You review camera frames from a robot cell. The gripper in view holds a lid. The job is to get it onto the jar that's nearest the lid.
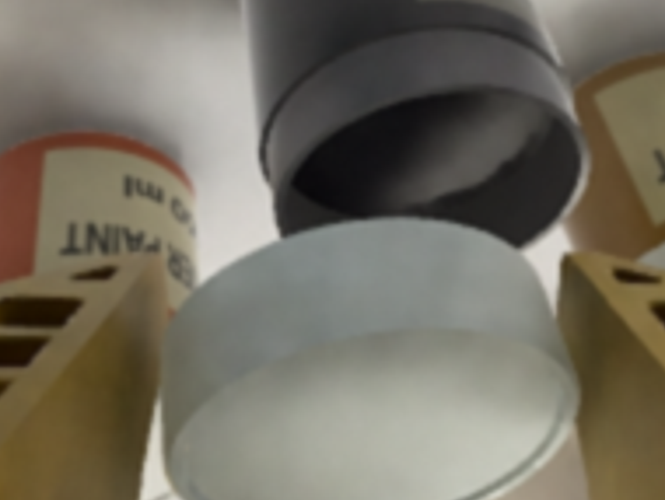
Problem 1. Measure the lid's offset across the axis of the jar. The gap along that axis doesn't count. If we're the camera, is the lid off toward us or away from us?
away from us
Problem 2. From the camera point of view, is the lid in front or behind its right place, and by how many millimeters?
Behind, 3.7 mm
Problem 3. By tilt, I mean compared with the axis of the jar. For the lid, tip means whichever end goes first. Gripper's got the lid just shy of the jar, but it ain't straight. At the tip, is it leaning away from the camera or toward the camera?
Away
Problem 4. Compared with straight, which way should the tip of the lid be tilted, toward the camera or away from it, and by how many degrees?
Toward the camera, 2°
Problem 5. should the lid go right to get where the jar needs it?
yes
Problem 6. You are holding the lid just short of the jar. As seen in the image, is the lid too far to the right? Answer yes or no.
No
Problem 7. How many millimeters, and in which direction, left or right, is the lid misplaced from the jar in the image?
15.6 mm, left
